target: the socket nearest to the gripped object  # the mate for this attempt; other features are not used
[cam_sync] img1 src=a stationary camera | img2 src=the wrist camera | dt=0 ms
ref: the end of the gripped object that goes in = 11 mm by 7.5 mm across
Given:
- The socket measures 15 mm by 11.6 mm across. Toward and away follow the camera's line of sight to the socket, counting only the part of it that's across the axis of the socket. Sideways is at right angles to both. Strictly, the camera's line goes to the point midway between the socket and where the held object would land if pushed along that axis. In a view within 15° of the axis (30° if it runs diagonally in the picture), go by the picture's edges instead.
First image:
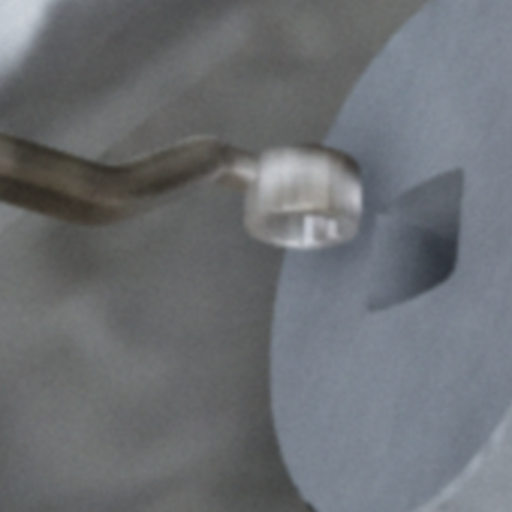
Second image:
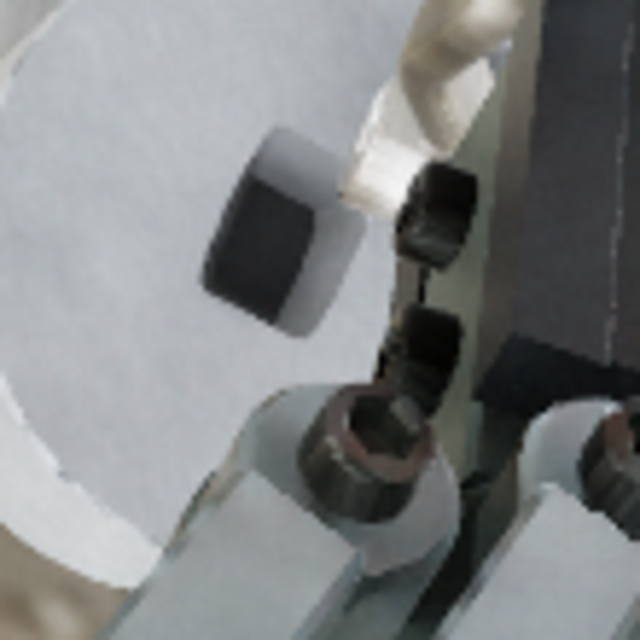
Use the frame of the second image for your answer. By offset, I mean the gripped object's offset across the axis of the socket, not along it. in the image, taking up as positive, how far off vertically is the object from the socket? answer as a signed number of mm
+0.7 mm
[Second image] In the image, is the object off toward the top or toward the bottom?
Top
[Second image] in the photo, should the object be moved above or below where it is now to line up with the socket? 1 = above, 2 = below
2
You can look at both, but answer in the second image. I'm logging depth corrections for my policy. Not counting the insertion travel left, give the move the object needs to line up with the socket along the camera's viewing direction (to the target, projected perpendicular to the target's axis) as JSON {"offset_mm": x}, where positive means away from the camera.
{"offset_mm": -8.4}
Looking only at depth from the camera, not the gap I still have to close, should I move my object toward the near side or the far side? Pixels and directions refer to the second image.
Toward the near side.
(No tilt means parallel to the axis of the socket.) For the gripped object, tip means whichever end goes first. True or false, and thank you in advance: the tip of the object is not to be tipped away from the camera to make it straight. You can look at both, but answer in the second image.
False
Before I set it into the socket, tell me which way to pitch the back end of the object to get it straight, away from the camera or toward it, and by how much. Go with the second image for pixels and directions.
Toward the camera by 3°
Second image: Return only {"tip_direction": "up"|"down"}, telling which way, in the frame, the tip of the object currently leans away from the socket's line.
{"tip_direction": "down"}
